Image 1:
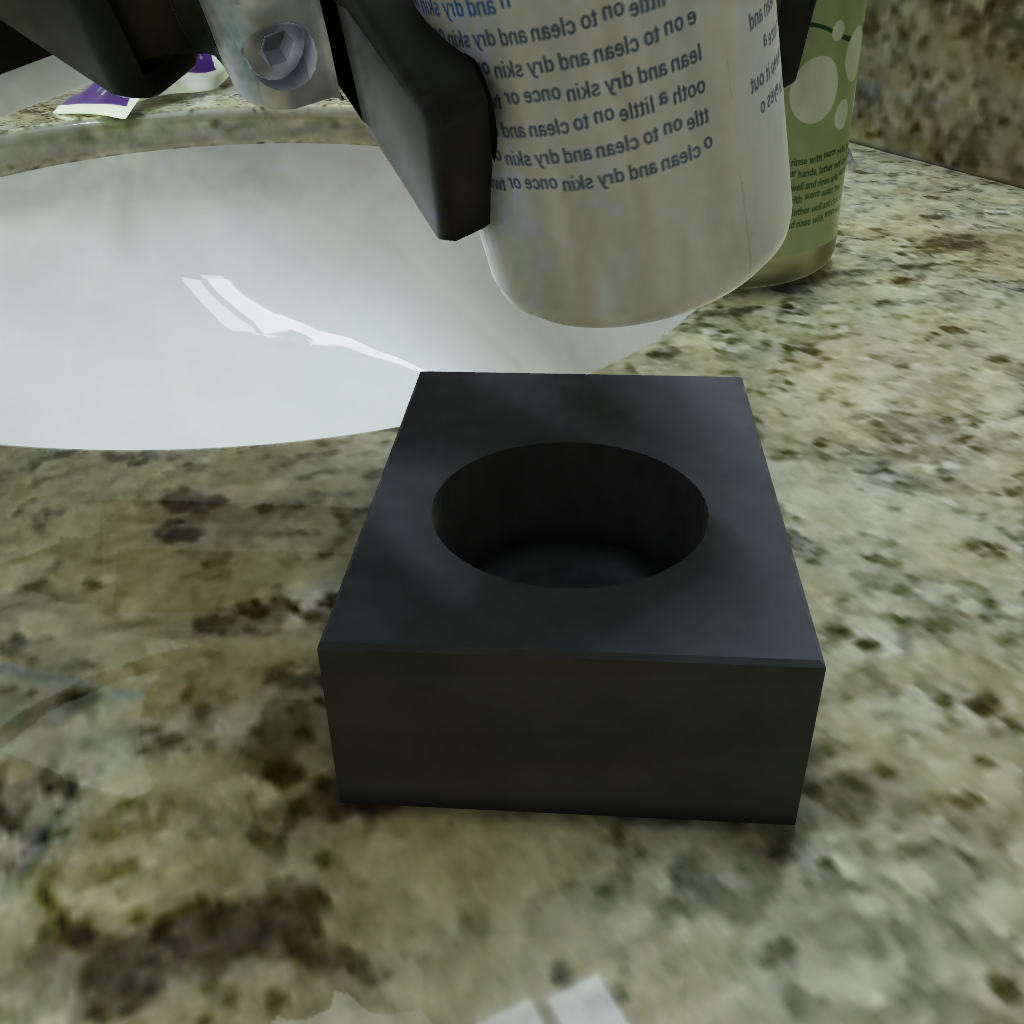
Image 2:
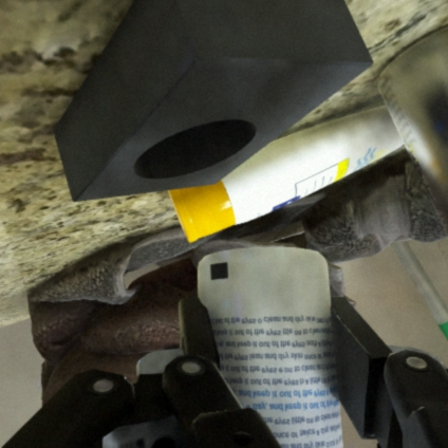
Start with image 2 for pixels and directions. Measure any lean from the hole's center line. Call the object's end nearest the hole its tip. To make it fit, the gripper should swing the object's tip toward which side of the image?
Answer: Left
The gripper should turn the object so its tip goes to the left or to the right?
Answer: So the tip goes to the left.
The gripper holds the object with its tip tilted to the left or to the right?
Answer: The tip is tilted to the right.
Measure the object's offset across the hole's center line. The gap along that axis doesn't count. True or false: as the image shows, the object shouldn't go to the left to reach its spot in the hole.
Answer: False
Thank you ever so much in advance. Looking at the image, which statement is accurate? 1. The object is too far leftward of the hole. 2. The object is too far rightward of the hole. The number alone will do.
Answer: 2
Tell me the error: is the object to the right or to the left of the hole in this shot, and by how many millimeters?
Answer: To the right, 8.1 millimeters
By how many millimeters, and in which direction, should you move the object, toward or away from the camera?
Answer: 3.6 mm toward the camera
